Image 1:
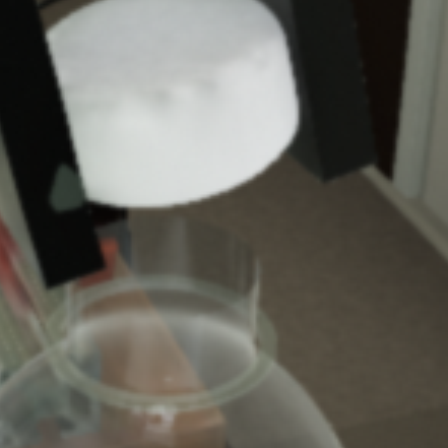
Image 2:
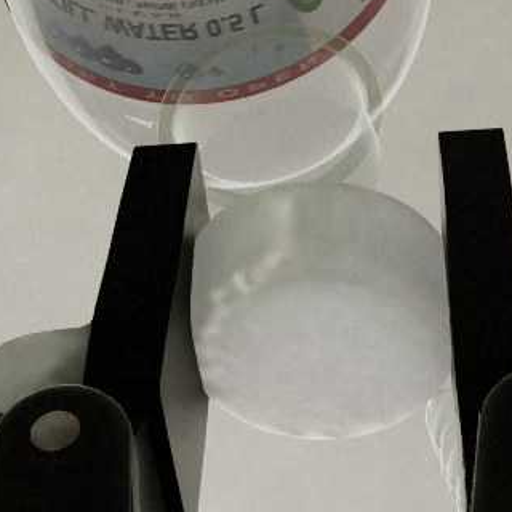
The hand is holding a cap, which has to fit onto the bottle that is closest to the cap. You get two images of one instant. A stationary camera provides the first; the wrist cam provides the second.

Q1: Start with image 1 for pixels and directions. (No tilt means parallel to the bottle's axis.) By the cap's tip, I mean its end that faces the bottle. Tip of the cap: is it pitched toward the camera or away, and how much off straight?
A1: Away, 7°

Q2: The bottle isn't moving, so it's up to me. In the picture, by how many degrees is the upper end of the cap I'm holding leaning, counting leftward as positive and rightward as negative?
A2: 11°

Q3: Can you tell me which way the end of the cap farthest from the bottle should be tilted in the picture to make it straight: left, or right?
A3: Right

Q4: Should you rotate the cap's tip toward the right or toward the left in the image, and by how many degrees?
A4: Toward the left, 11°
